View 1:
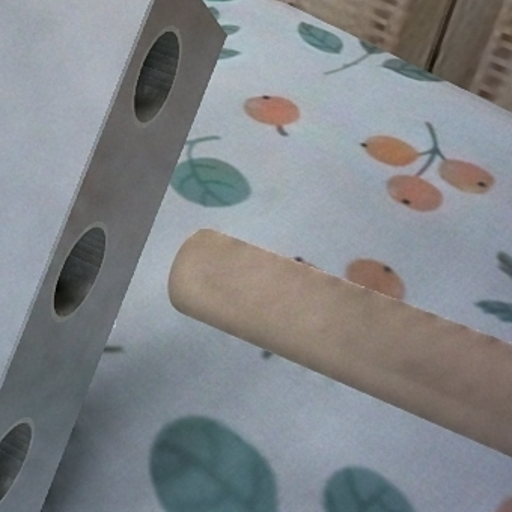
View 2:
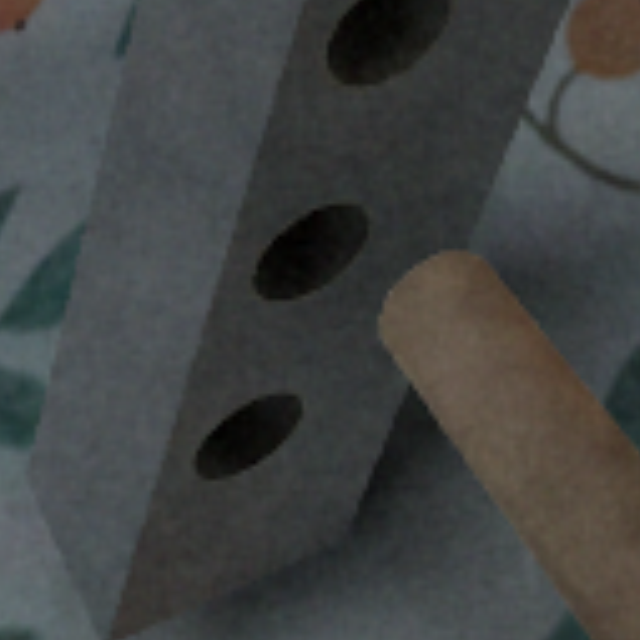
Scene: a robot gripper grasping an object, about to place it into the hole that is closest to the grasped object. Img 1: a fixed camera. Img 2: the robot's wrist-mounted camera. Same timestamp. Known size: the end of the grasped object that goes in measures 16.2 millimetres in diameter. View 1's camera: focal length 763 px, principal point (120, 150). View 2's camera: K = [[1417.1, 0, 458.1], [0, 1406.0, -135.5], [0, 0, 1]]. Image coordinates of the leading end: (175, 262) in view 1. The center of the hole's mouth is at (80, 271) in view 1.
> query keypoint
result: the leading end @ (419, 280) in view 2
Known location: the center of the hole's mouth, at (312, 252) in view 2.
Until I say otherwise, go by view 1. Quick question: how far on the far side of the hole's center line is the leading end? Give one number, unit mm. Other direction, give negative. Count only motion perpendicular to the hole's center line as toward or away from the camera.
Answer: 4.1
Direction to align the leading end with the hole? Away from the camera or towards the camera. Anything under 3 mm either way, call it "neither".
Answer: towards
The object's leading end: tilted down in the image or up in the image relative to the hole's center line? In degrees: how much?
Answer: 1° down
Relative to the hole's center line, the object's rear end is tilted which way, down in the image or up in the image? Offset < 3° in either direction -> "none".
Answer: none
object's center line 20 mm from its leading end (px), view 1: (279, 304)
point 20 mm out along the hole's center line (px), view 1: (178, 316)
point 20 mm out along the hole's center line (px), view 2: (391, 366)
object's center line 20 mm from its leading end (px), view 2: (510, 401)
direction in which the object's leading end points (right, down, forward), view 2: [-0.56, -0.53, 0.64]
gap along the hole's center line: 14.7 mm
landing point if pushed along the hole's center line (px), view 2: (359, 200)
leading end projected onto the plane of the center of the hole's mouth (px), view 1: (106, 232)
